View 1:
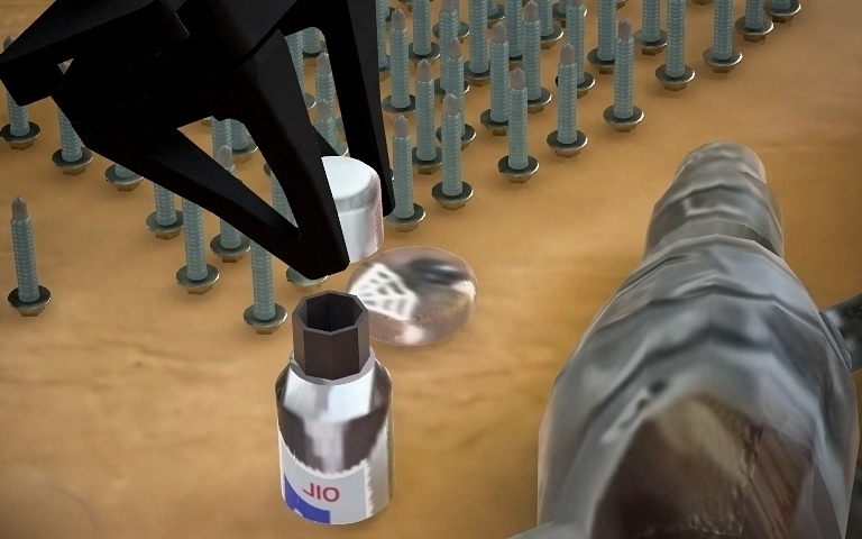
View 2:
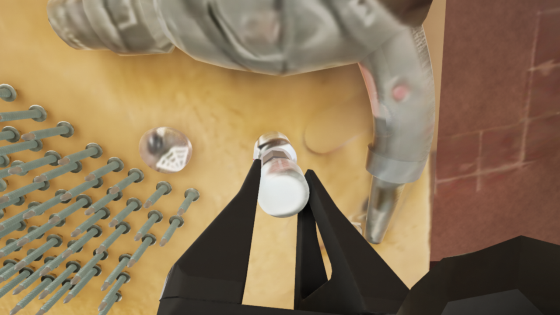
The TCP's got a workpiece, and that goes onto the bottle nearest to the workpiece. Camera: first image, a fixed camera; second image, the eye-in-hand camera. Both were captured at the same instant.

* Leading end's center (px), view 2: [280, 181]
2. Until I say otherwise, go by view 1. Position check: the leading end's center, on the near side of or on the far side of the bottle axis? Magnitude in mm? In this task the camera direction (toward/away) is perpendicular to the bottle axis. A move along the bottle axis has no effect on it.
Near side, 1 mm
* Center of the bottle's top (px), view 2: [277, 171]
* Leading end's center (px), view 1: [336, 238]
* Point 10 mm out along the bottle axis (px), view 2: [278, 176]
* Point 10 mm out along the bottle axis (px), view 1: [328, 283]
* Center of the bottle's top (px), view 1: [329, 312]
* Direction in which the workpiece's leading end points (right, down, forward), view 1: [0.02, 0.81, 0.59]
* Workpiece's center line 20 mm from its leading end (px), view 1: [333, 179]
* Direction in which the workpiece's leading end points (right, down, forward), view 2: [-0.08, -0.26, 0.96]
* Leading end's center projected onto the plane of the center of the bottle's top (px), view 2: [277, 167]
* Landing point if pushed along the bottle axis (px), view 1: [339, 313]
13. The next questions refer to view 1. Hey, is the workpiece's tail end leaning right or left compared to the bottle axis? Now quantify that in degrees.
0°
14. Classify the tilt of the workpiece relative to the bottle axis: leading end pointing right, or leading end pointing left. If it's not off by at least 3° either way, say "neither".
neither
